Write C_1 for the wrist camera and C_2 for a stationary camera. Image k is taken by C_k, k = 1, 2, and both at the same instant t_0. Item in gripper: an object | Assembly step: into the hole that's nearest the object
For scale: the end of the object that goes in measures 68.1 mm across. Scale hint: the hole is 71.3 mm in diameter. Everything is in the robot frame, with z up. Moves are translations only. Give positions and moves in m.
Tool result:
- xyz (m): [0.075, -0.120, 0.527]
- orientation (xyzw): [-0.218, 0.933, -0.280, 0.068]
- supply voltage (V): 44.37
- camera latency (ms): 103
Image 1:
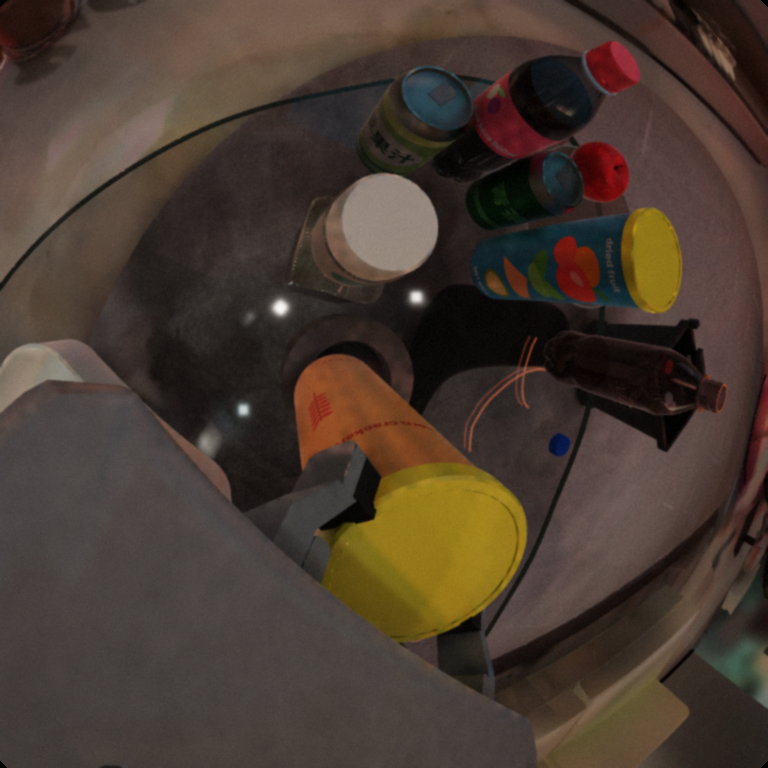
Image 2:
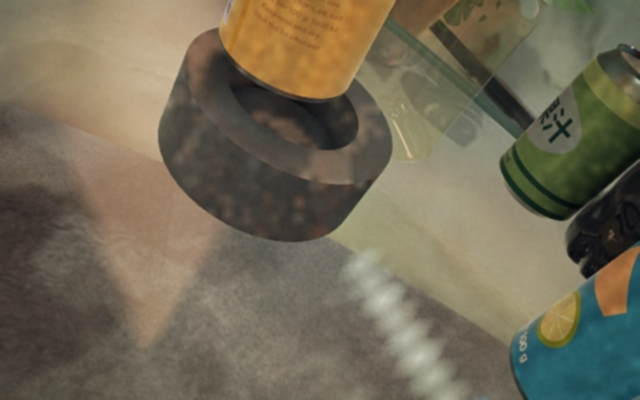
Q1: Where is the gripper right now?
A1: [0.075, -0.120, 0.527]
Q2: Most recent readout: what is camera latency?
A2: 103 ms
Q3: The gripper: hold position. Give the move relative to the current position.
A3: [0.000, 0.000, 0.000]
